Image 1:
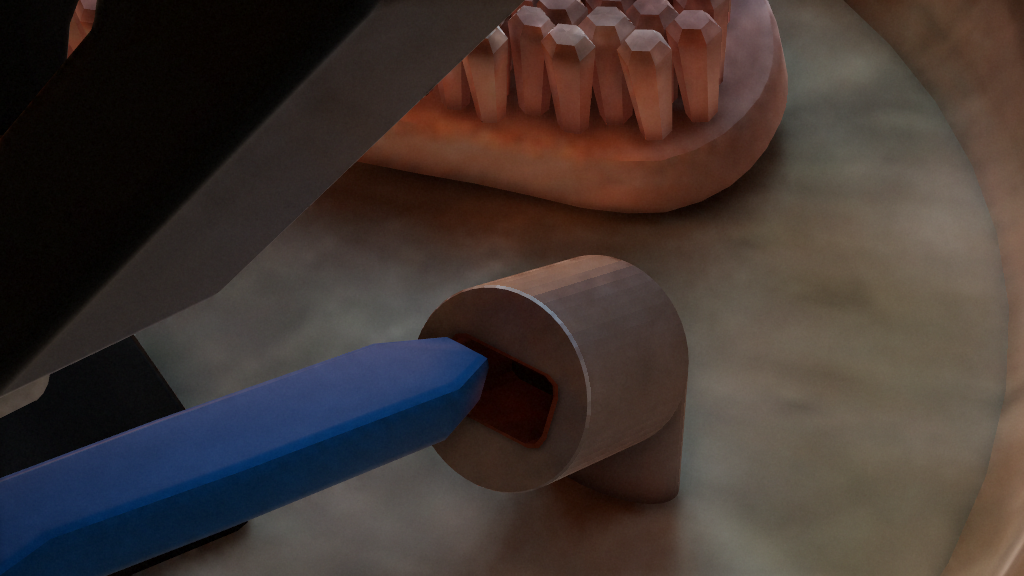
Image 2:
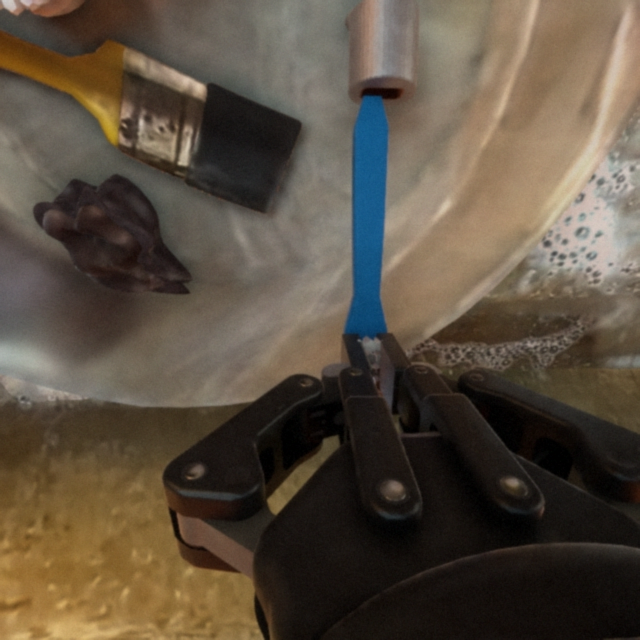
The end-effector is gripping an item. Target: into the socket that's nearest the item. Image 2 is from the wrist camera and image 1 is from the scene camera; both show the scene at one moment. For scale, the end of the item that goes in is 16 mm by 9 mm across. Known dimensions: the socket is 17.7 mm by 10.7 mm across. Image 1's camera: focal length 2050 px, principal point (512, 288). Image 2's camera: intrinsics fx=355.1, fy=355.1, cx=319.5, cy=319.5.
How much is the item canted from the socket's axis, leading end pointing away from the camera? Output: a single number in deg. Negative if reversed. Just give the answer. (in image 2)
-1
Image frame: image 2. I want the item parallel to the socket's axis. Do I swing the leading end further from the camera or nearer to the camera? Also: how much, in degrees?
1° further
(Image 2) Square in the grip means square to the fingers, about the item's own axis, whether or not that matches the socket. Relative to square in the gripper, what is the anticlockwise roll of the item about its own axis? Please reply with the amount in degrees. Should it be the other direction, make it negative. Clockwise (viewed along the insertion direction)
1
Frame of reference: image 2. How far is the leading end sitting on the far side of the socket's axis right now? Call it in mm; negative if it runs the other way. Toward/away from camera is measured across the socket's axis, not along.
-2.2
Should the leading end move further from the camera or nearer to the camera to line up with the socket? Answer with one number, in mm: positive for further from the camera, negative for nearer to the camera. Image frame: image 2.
2.2
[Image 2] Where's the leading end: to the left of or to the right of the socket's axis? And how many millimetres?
4.5 mm left
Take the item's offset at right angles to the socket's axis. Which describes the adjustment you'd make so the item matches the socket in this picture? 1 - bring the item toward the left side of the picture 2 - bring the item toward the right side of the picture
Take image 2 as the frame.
2
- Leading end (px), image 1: (461, 371)
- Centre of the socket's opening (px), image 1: (496, 390)
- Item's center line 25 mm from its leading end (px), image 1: (357, 411)
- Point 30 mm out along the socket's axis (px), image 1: (372, 436)
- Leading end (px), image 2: (371, 98)
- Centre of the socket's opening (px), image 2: (381, 93)
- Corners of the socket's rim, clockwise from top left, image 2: (364, 87), (404, 88), (398, 99), (360, 98)
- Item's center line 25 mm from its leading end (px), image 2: (369, 158)
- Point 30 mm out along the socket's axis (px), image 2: (379, 164)
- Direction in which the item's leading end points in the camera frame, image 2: [0.00, -0.98, -0.19]
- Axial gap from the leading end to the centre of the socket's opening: 2.6 mm
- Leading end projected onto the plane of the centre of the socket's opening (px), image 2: (371, 92)
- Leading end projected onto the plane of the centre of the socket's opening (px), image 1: (471, 367)
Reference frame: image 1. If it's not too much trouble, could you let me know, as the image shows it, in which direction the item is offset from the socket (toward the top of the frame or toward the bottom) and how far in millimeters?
Toward the top of the frame, 4.2 mm
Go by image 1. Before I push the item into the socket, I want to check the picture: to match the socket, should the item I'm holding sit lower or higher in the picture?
lower
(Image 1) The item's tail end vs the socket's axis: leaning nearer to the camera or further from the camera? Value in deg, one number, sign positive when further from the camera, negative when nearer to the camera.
0
